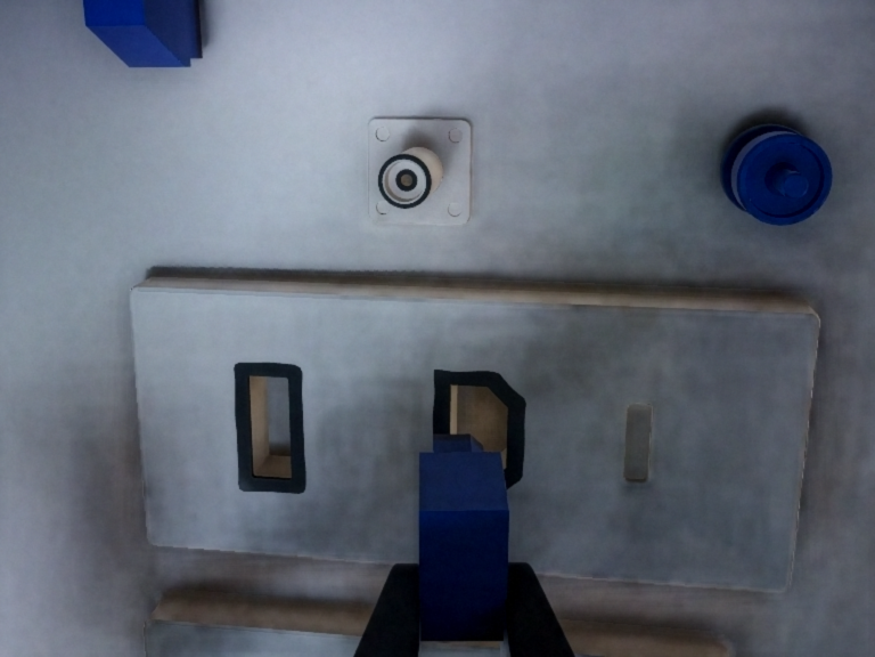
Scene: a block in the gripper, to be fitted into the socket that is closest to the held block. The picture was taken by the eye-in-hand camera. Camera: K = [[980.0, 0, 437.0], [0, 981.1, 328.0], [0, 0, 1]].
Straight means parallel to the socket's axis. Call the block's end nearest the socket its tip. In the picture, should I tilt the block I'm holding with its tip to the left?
No
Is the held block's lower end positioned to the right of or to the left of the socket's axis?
Left
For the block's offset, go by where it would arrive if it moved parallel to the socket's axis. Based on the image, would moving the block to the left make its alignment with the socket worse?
Yes
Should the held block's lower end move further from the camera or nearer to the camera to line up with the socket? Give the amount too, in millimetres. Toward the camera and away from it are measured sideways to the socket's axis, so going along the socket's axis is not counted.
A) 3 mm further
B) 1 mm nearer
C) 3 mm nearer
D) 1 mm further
C
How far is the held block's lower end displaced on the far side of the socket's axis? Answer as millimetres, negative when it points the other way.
3
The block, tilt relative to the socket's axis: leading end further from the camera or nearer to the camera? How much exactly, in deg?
4° nearer
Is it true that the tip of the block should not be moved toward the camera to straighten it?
Yes
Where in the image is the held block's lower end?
[457, 480]
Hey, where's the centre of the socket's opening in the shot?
[478, 437]
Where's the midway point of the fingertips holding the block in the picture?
[451, 580]
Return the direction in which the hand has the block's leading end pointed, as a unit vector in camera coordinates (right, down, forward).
[-0.01, -0.35, 0.94]
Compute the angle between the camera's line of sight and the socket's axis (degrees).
22
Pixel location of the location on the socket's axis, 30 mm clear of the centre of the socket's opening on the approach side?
[458, 512]
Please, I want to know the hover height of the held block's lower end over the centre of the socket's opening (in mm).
13
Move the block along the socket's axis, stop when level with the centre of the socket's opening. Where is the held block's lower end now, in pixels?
[466, 450]
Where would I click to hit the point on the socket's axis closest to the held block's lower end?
[470, 465]
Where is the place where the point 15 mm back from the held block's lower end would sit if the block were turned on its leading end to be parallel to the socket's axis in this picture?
[446, 521]
